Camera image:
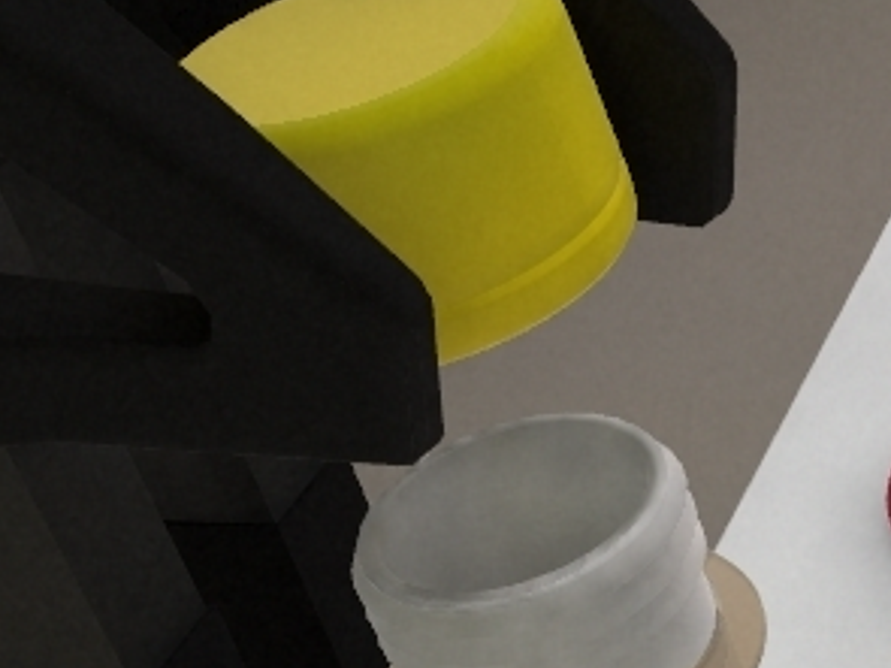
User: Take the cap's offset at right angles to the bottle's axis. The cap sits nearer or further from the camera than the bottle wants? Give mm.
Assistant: Further, 2.4 mm.
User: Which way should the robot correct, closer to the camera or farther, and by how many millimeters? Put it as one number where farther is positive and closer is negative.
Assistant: -2.4 mm
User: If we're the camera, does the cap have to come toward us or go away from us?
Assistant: toward us
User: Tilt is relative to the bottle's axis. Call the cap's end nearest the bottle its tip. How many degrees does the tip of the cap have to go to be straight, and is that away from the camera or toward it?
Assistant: 1.8°, away from the camera
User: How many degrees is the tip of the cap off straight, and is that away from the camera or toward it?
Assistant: 1.8°, toward the camera
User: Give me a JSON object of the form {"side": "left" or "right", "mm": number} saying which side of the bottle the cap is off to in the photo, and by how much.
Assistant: {"side": "right", "mm": 0.9}
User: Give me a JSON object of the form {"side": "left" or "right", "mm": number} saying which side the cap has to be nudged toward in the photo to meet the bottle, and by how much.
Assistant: {"side": "left", "mm": 0.9}
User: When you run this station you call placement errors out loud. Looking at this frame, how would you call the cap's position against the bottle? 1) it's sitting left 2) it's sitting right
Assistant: 2
